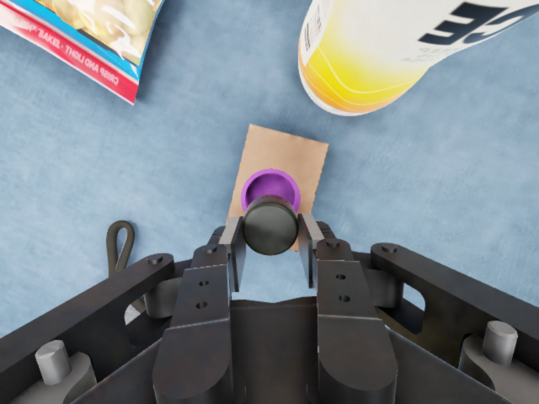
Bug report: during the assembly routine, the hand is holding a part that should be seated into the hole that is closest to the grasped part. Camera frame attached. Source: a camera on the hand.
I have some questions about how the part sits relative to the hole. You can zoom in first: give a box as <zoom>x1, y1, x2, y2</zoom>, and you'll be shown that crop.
<zoom>210, 140, 340, 270</zoom>
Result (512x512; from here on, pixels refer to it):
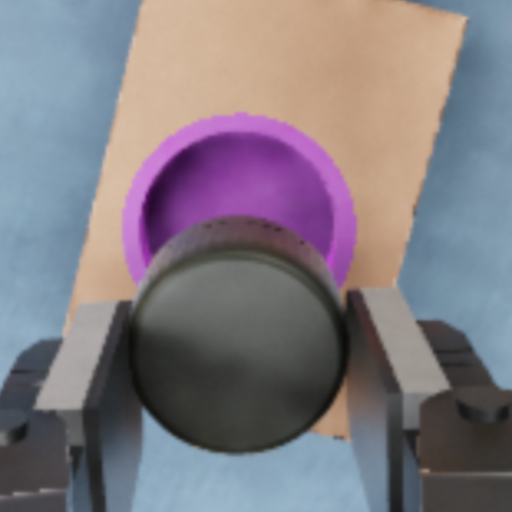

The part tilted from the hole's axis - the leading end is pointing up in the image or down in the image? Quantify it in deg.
up, 8 deg

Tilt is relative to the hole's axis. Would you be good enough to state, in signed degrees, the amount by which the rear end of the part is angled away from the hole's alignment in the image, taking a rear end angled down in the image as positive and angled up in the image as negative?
+8°

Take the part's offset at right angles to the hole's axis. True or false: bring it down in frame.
False

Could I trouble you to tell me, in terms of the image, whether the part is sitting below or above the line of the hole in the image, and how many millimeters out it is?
Below, 10.1 mm
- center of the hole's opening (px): [238, 231]
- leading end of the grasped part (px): [238, 313]
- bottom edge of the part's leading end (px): [238, 407]
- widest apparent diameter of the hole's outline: 200 px
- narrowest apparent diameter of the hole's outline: 197 px
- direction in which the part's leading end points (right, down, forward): [0.02, -0.25, 0.97]

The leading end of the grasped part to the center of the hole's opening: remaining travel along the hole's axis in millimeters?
Hard to tell from nearly end-on: about 7 to 24 mm. A side view would settle it.
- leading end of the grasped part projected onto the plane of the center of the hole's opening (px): [239, 295]
